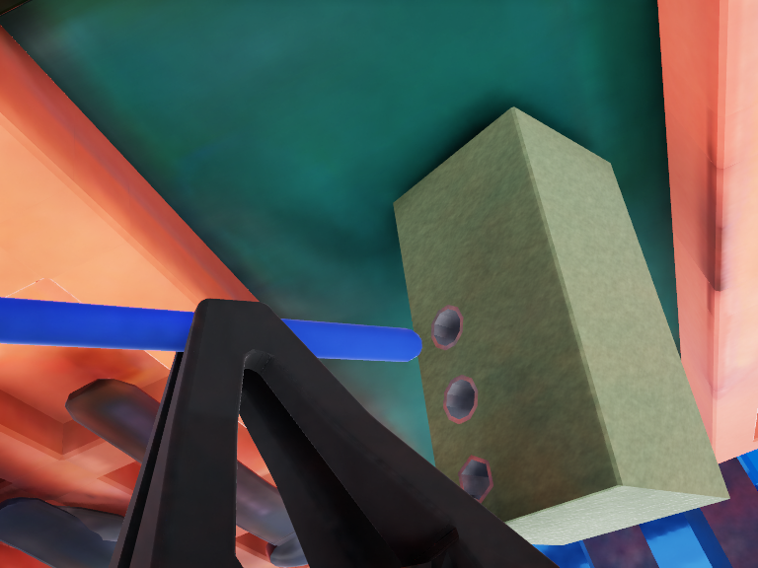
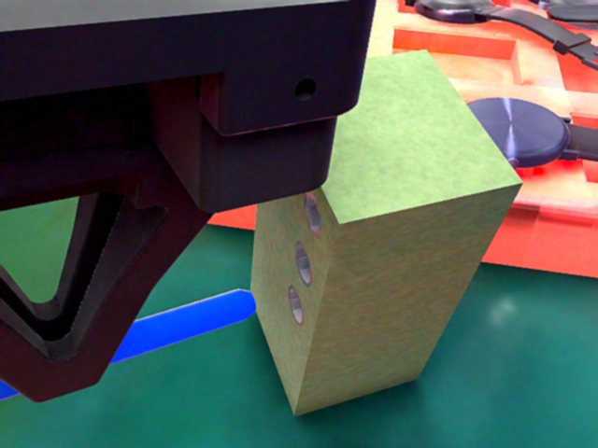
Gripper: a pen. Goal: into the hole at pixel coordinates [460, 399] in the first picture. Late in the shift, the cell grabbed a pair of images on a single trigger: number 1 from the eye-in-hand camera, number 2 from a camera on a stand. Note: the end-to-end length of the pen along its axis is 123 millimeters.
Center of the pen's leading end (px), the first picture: (414, 345)
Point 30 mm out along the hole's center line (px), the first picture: (361, 379)
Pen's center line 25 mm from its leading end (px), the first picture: (322, 339)
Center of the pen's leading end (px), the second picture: (251, 301)
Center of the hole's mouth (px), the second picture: (303, 264)
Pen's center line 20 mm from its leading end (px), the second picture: (174, 325)
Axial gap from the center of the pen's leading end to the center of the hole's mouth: 0.0125 m
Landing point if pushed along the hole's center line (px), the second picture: (298, 289)
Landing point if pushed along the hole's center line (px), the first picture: (452, 355)

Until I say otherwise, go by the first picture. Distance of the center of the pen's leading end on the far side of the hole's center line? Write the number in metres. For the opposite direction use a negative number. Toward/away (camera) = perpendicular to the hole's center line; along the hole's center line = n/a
0.0057

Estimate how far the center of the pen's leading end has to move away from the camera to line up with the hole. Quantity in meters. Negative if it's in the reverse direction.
-0.0057

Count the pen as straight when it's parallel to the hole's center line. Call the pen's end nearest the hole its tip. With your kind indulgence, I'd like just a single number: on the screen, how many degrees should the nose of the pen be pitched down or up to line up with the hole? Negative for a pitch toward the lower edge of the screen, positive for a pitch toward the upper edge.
-8°

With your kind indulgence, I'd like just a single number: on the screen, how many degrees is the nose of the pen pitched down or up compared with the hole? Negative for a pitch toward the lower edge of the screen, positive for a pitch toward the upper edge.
+8°

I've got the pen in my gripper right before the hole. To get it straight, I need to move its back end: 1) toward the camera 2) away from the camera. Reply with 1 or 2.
1

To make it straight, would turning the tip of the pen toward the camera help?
No
